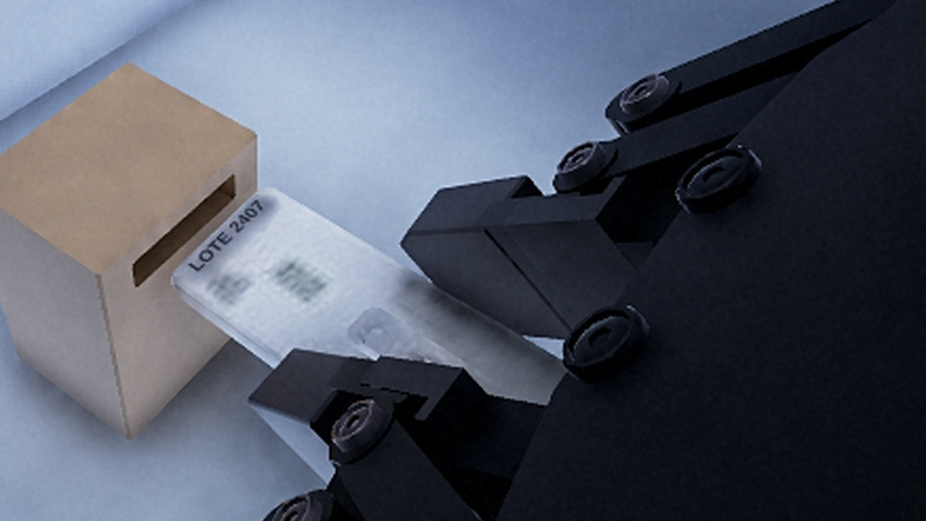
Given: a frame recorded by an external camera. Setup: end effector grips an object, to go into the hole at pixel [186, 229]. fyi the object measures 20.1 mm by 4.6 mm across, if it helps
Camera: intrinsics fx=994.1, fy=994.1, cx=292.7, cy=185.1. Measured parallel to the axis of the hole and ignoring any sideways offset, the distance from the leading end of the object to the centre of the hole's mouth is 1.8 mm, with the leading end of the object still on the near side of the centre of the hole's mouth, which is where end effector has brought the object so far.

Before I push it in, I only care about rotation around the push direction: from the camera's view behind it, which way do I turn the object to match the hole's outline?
Clockwise
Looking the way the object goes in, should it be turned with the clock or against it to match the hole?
With it
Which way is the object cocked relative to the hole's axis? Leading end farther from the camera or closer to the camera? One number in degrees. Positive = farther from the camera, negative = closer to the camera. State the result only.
+11
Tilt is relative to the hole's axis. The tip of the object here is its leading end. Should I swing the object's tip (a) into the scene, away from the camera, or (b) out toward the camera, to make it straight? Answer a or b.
b
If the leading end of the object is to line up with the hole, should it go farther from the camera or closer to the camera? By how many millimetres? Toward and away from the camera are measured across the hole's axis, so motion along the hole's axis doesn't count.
closer, 7 mm
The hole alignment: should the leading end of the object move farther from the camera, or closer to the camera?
closer
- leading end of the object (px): x=220, y=237
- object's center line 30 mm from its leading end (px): x=384, y=346
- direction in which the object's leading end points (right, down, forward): [-0.71, -0.42, 0.56]
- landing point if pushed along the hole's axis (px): x=210, y=231
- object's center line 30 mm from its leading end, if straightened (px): x=400, y=349
